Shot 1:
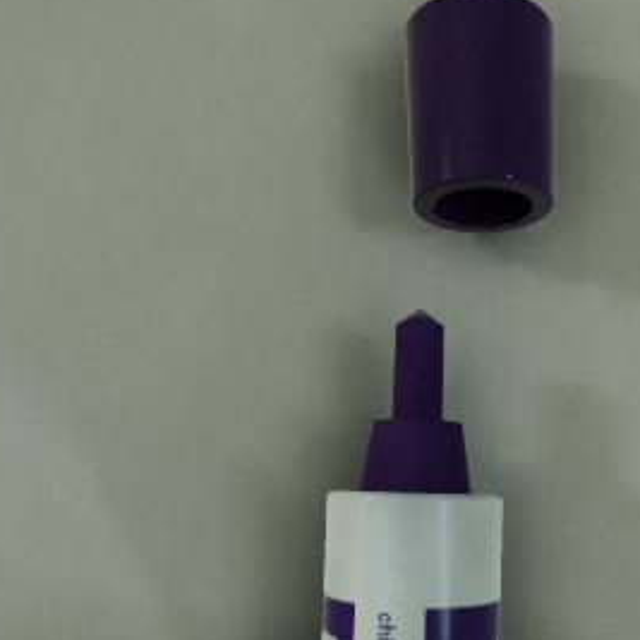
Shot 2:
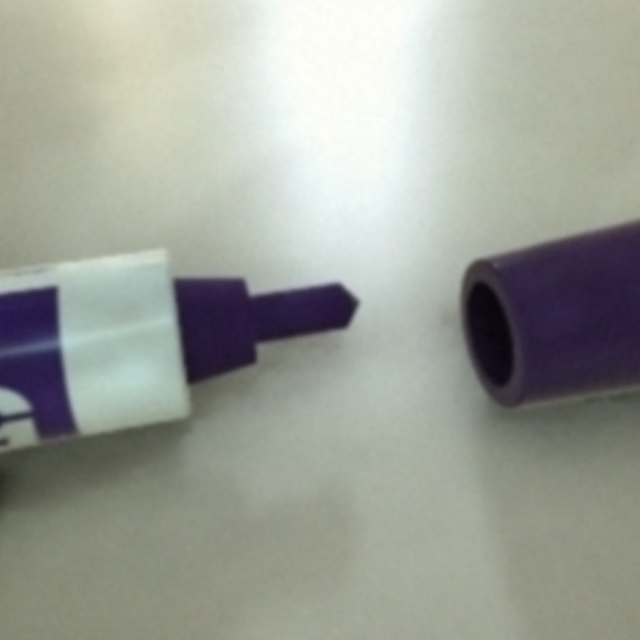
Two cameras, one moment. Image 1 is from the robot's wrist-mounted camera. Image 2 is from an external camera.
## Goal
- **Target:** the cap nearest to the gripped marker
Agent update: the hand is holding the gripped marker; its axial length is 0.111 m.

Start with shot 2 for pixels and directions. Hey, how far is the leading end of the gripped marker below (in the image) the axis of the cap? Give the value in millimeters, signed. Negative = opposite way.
-5.8

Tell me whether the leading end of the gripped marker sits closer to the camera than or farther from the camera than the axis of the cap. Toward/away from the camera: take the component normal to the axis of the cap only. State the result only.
farther

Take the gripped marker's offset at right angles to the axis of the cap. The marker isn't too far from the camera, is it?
Yes, it is.

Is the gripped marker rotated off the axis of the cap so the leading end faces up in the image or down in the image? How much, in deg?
1° down

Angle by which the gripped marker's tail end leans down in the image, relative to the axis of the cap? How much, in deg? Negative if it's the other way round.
-1
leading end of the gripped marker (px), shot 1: (420, 308)
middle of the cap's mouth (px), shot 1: (483, 208)
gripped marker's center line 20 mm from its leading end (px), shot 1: (414, 504)
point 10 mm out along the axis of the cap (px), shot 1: (484, 295)
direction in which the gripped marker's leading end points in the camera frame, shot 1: [0.03, -0.92, 0.38]
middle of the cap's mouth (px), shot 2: (488, 333)
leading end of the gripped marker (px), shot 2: (360, 302)
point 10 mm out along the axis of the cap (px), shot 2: (399, 352)
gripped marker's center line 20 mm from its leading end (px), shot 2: (169, 333)
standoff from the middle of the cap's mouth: 12.0 mm
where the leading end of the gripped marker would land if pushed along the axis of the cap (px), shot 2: (464, 283)
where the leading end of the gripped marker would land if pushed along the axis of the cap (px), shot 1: (422, 200)
